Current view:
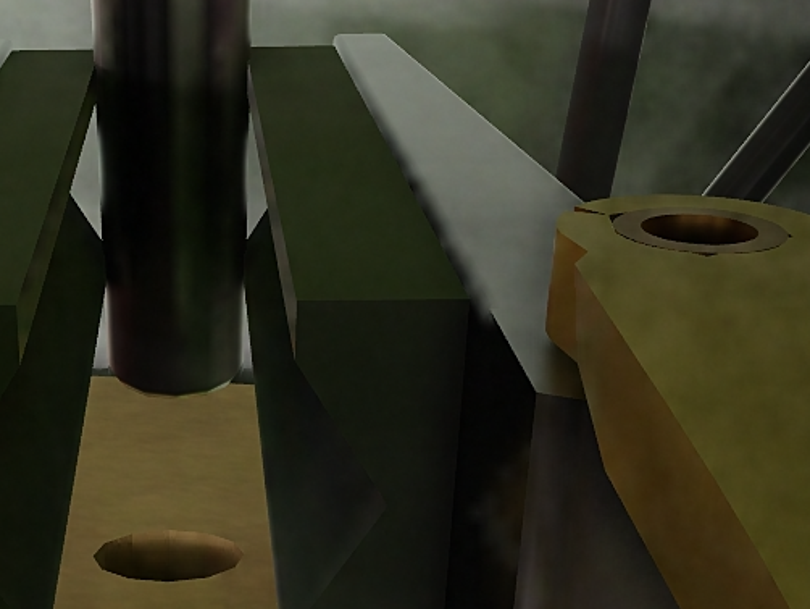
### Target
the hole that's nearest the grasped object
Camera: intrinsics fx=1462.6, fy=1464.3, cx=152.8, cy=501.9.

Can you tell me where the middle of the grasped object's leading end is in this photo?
(175, 375)
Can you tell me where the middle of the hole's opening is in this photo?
(168, 555)
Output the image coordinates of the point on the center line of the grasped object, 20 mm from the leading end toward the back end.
(173, 179)
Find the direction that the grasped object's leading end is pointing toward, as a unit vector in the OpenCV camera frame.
[0.02, 0.78, 0.62]
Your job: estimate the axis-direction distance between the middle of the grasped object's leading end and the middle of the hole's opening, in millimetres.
17.9 mm
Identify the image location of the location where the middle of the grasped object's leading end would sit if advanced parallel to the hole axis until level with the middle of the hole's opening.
(177, 547)
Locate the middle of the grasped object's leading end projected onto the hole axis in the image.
(166, 381)
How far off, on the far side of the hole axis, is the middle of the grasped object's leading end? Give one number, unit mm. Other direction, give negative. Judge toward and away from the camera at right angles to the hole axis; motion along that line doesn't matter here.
1.7
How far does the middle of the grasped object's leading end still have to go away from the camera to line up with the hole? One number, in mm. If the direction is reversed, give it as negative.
-1.7
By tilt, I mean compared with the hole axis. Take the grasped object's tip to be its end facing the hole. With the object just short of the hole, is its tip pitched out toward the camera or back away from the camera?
Back away from the camera
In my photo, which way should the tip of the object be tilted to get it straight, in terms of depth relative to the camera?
Toward the camera
